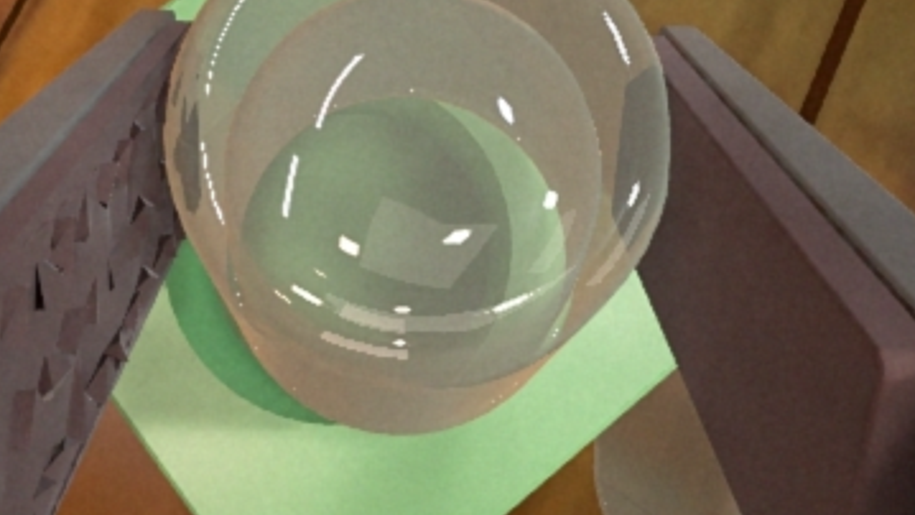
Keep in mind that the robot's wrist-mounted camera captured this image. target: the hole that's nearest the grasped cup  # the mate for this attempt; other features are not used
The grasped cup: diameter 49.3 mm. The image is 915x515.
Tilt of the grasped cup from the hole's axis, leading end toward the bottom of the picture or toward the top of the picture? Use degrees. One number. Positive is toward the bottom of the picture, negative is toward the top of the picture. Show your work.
Leading end at (402, 252)
50 mm back along its center line: (414, 154)
If it were straight, that would be at (401, 233)
The difference has a component of 80.1 px toward the top of the picture
At about 10.7 px/mm, that's 80.1 / 10.7 = 7.5 mm
Its back end leans asin(7.5 / 50) = 9° that way, so its leading end points toward the bottom of the picture
Answer: 9

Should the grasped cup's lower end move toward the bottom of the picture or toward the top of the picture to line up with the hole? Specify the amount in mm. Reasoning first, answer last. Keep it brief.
Leading end at (402, 252), hole at (337, 242)
Gap along the axis ≈ 3.6 mm
Pushed straight in, it lands at (402, 252)
Its miss has a component of 10.3 px toward the bottom of the picture
Scale that way ≈ 6.92 px/mm
Offset = 10.3 / 6.92 = 1.5 mm
Answer: 1.5 mm up

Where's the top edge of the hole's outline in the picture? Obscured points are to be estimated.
(339, 72)

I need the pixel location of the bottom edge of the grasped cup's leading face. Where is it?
(402, 435)

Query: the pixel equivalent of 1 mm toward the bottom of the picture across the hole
6.9

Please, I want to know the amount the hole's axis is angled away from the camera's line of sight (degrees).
5

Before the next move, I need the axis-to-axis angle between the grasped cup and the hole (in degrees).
9
